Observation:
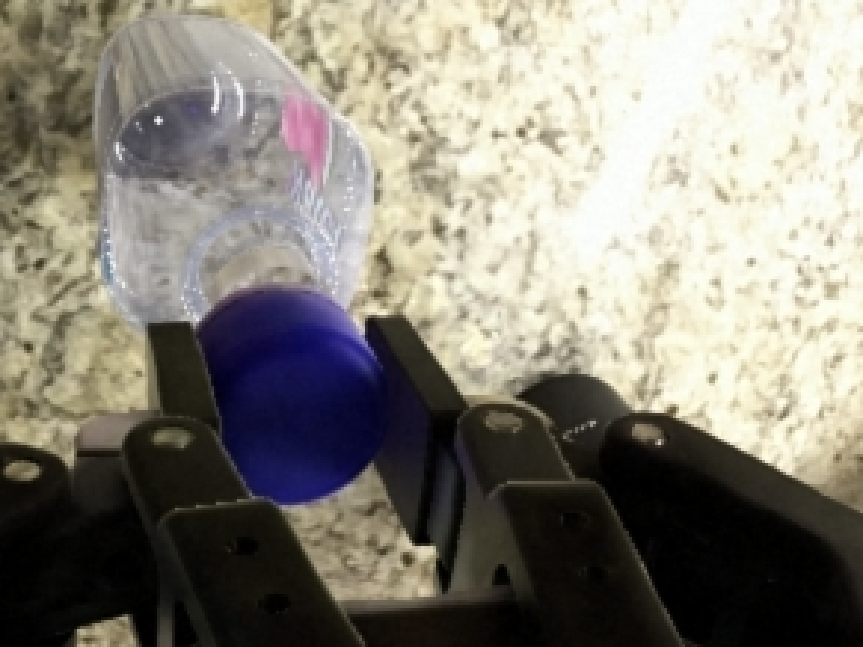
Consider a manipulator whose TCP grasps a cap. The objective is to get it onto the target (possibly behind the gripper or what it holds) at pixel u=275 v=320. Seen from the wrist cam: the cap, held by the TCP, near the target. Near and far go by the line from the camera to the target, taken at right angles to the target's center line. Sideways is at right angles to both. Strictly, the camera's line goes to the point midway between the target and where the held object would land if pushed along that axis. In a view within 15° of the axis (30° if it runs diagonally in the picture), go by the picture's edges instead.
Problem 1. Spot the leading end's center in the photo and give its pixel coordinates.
x=273, y=367
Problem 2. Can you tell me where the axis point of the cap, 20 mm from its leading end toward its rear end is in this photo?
x=295, y=421
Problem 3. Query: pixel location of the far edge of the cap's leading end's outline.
x=302, y=442
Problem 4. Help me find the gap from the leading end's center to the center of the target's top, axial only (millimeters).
23.5 mm
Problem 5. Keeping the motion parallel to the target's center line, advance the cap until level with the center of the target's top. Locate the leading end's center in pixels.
x=251, y=308
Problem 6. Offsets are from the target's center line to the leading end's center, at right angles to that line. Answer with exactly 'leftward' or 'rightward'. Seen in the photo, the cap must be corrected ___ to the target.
rightward
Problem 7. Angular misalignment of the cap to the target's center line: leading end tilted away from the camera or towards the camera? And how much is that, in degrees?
Away, 4.2 degrees
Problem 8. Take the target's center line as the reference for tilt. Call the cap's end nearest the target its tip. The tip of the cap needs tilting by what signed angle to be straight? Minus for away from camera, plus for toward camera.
+4.2°
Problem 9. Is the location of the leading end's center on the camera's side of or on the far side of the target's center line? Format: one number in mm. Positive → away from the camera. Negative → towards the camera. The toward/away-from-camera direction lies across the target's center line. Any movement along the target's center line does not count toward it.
-4.2
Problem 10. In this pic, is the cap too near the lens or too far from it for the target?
Too near
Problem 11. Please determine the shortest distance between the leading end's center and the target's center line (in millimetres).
5.4 mm
